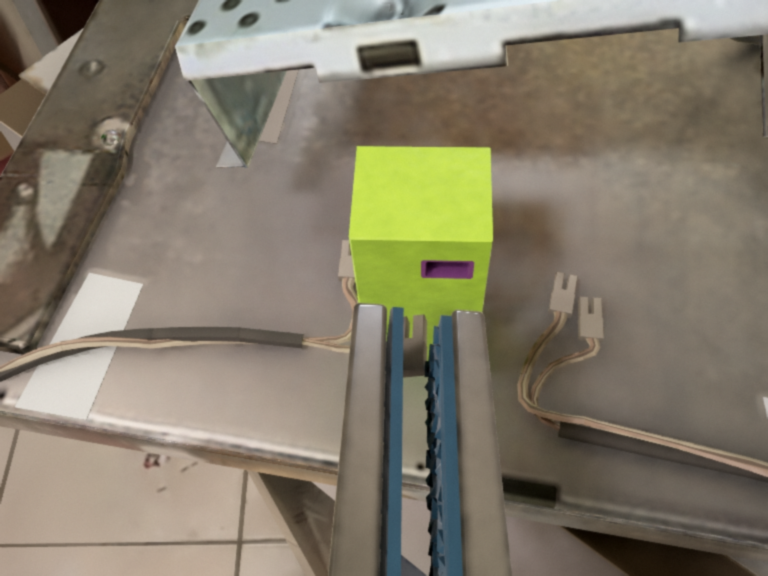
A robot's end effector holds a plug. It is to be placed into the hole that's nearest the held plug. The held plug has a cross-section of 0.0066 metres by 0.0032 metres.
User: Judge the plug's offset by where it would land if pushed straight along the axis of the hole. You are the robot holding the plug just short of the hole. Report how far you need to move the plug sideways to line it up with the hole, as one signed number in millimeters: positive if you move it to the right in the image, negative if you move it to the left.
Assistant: +7.5 mm
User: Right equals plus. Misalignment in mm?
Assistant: -7.5 mm
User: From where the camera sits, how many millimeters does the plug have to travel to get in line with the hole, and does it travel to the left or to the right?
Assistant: 7.5 mm, to the right
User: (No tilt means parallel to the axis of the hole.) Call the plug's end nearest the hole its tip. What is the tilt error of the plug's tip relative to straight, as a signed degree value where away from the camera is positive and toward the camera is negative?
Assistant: +5°
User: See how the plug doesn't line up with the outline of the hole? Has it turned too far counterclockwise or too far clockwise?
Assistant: counterclockwise
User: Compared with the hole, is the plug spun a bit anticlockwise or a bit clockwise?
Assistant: anticlockwise
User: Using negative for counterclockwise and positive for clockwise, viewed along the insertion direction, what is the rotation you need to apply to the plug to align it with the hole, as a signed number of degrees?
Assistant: +14°
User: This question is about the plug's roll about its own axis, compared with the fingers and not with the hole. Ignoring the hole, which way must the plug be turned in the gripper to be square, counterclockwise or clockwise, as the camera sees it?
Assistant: It must be turned clockwise in the gripper.
